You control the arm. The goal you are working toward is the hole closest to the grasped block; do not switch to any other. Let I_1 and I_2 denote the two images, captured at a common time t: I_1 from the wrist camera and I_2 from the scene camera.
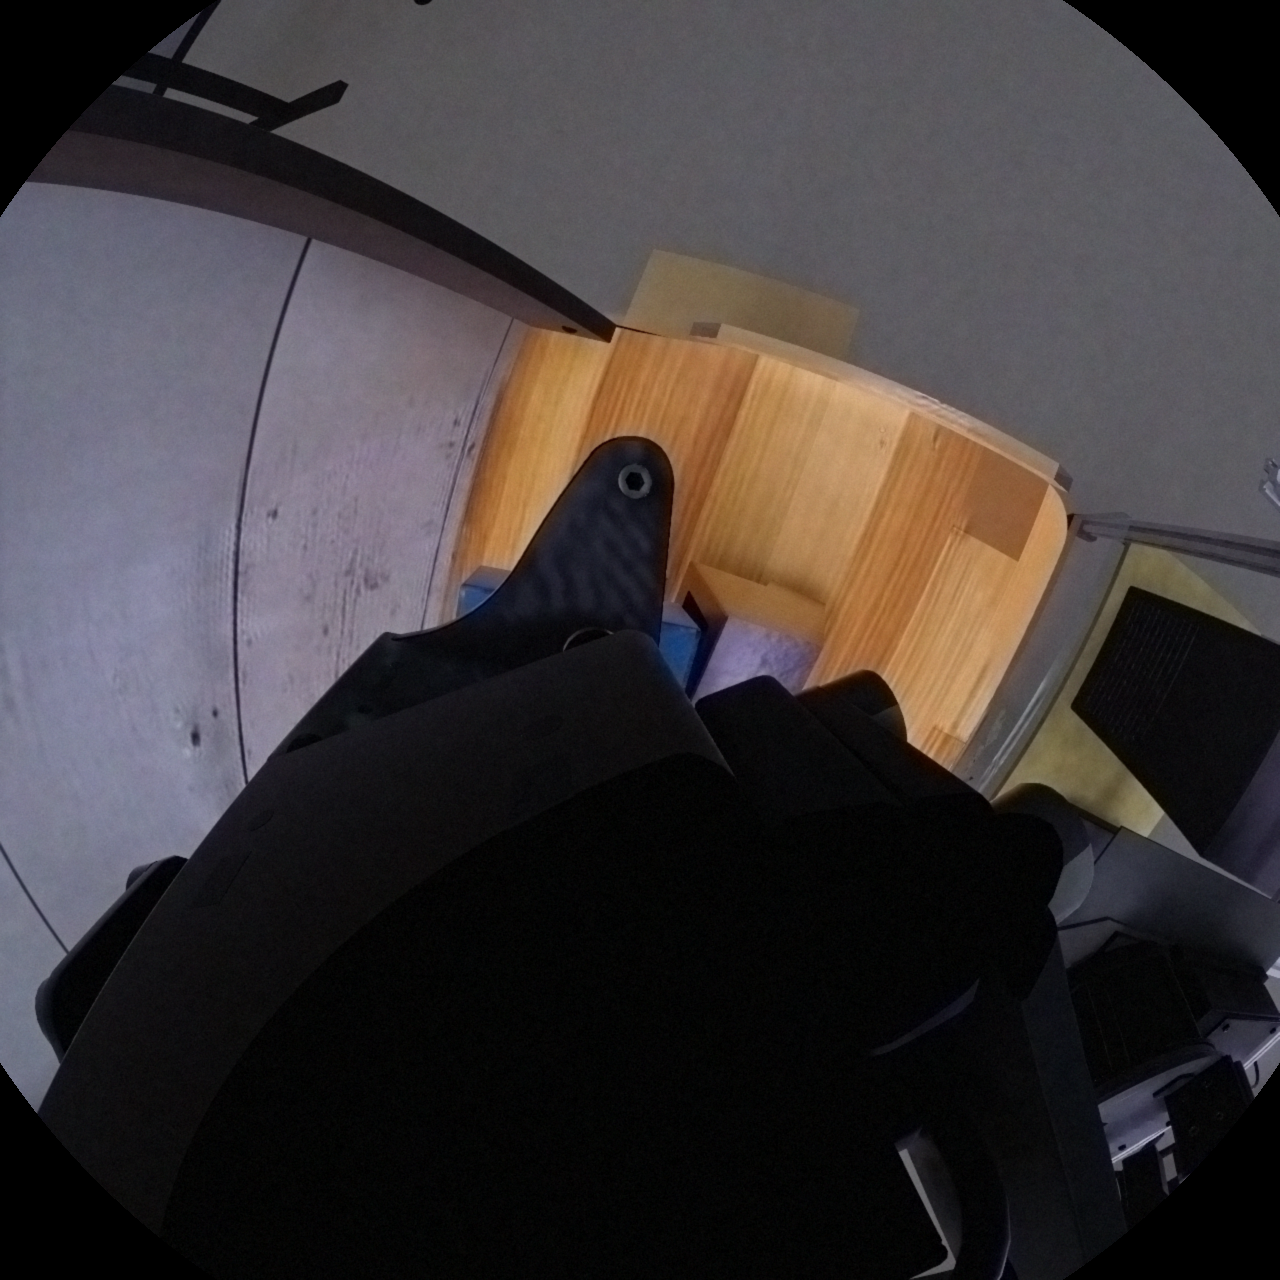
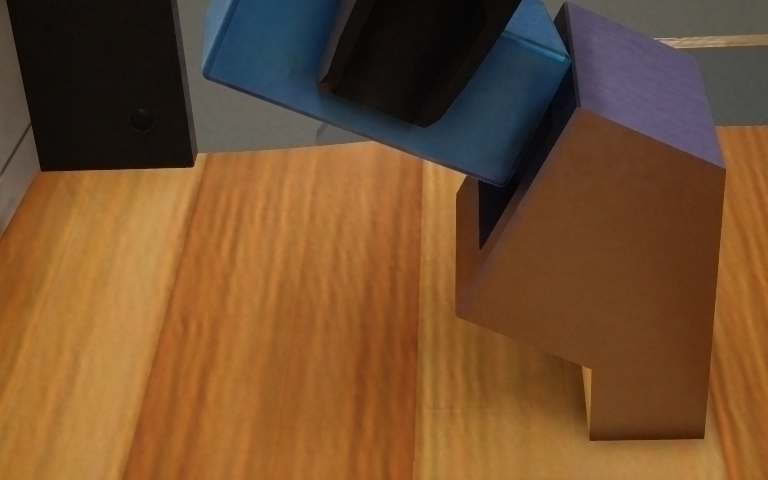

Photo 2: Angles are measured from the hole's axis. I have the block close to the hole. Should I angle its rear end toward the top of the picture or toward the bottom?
Top

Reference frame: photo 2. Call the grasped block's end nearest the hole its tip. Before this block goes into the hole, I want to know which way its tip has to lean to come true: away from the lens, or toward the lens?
Toward the lens

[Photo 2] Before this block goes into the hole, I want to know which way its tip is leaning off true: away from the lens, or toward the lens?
Away from the lens

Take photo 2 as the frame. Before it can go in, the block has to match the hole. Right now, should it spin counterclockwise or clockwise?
clockwise

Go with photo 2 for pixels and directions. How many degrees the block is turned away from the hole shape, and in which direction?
7° counterclockwise

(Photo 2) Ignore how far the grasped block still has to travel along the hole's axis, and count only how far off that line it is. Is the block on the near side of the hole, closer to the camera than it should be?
Yes

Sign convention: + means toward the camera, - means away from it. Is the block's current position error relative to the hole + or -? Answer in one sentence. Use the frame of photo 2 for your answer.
The error is +.

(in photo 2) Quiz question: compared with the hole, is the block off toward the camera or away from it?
Toward it

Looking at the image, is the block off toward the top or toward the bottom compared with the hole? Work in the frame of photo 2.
It's off toward the top of the image.

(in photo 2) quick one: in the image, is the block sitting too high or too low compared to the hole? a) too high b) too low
a
